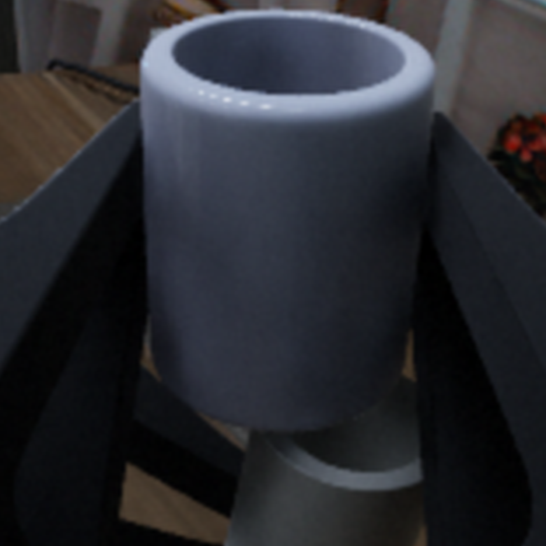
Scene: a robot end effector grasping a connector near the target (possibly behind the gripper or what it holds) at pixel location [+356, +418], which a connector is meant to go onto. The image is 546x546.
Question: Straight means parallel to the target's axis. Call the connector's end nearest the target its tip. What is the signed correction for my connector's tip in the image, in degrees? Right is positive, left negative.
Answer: -8°
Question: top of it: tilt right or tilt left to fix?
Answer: right
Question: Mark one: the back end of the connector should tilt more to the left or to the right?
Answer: right
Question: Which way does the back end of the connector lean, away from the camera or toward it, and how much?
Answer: Toward the camera, 2 degrees.
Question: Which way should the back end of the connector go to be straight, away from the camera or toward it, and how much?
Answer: Away from the camera, 2 degrees.
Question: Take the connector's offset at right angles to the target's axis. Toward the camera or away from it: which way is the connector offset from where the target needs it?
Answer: Away
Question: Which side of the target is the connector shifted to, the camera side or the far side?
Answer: The far side, 5.3 mm.
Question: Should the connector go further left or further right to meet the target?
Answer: right
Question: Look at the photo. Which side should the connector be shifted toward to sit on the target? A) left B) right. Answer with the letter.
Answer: B
